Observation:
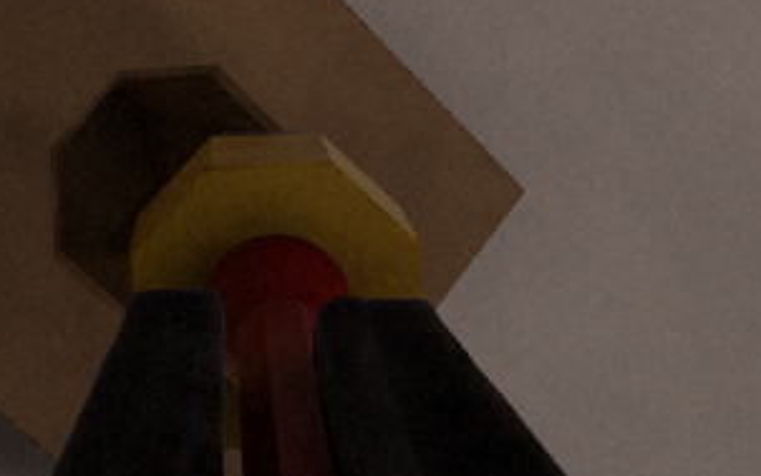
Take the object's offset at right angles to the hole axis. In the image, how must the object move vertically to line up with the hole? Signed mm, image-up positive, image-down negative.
-0.6 mm
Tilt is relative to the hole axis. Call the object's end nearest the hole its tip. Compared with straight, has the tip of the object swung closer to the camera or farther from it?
farther
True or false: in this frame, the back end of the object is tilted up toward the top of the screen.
False
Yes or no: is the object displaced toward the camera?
No
